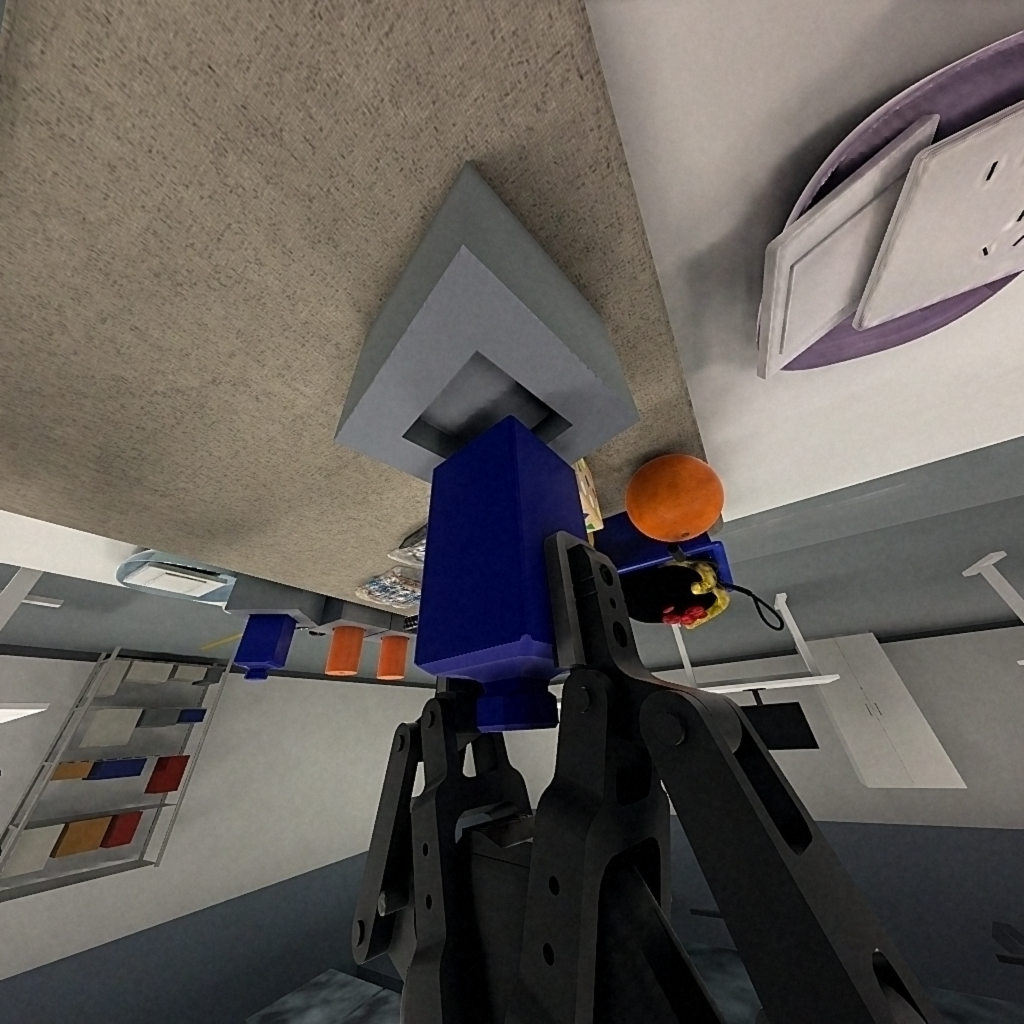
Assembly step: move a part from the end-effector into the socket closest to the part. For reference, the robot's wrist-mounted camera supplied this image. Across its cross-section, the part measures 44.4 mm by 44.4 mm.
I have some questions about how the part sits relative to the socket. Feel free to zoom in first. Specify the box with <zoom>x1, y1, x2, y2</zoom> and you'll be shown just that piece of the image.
<zoom>400, 220, 1010, 830</zoom>
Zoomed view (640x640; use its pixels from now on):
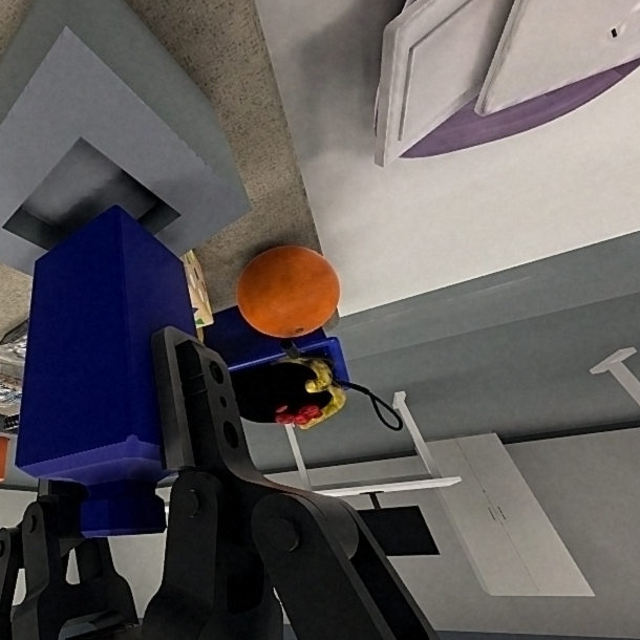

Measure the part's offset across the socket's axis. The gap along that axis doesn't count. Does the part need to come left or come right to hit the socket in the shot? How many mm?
Left, 6.8 mm

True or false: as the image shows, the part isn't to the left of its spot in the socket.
True

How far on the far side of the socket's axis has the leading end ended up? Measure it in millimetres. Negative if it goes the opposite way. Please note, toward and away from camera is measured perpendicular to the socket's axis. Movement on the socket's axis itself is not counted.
16.2

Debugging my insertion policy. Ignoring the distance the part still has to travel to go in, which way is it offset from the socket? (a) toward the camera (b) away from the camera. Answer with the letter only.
b

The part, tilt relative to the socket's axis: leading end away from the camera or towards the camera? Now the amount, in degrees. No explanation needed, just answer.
away, 0.3°

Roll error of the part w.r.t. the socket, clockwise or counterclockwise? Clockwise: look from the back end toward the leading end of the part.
clockwise

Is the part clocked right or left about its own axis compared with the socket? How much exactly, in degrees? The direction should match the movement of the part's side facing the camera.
right, 6.5°

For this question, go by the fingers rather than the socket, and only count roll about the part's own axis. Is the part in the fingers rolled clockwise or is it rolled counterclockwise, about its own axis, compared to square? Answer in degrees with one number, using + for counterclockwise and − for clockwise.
-5.6
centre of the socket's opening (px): (91, 221)
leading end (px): (110, 261)
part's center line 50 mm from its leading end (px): (116, 375)
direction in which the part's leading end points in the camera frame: [-0.05, -0.84, 0.55]
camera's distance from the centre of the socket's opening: 14.1 cm
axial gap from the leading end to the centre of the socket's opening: 6.8 mm
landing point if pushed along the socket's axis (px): (109, 248)
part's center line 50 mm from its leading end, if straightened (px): (117, 375)
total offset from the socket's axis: 17.6 mm
